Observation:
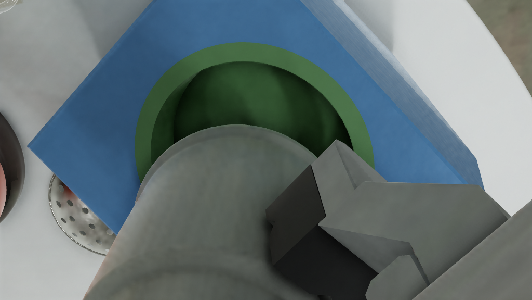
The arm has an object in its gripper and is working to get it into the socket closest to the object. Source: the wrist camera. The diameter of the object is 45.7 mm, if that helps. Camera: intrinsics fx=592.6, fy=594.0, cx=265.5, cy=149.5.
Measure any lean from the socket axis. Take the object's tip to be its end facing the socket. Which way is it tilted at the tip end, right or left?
left

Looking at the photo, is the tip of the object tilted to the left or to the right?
To the left.

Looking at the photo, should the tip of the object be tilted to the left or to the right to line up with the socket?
To the right.

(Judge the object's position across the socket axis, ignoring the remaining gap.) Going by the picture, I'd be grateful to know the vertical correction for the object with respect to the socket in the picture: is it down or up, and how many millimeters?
Up, 11 mm

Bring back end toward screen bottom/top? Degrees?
Toward screen bottom, 3°

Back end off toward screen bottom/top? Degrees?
Toward screen top, 3°
